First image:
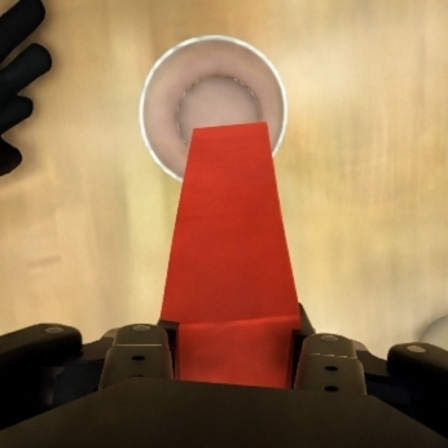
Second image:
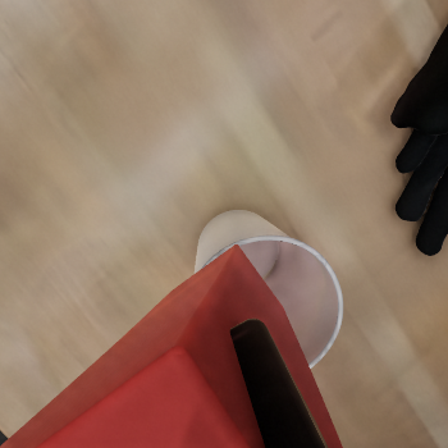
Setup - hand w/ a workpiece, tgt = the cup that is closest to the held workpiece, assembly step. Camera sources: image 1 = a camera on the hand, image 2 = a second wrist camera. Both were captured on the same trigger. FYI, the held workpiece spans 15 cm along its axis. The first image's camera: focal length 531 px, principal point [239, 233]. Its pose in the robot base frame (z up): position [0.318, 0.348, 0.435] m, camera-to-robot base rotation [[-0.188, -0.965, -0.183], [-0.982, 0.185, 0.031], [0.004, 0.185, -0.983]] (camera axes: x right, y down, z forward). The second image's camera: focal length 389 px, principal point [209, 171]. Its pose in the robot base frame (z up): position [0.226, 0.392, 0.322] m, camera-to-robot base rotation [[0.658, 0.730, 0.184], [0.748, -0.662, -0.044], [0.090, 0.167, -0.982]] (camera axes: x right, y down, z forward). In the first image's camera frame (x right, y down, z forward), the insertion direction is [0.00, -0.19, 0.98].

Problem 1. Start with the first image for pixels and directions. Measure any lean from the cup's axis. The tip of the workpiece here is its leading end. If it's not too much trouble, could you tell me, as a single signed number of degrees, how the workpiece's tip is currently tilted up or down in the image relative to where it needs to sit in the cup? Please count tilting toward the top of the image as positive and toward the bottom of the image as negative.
+20°
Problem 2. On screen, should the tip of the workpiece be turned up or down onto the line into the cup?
down
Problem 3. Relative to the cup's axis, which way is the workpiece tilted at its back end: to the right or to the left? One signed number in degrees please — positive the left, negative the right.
-1
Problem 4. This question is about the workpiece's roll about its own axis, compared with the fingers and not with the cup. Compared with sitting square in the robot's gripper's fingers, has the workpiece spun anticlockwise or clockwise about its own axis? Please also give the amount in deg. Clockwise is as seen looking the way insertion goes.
Anticlockwise, 8 deg
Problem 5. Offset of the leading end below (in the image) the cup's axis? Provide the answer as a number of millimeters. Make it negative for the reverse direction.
22
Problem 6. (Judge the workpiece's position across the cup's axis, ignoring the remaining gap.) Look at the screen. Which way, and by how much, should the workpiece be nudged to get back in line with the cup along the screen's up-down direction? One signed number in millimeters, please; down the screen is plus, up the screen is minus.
-22 mm
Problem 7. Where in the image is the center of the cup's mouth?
[213, 114]
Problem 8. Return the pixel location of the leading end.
[233, 157]
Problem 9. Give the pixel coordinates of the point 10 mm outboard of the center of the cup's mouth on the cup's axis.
[212, 113]
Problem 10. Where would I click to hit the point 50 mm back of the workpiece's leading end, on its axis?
[234, 202]
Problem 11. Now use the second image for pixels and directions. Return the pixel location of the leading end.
[227, 299]
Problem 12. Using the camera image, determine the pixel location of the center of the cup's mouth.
[265, 314]
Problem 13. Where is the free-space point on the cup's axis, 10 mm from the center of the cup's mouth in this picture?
[270, 325]
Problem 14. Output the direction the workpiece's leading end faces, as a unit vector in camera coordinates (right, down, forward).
[0.10, 0.13, 0.99]
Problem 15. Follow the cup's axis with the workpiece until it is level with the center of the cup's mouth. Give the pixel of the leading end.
[224, 289]
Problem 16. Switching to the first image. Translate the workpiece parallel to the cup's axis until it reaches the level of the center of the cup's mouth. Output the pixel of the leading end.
[233, 157]
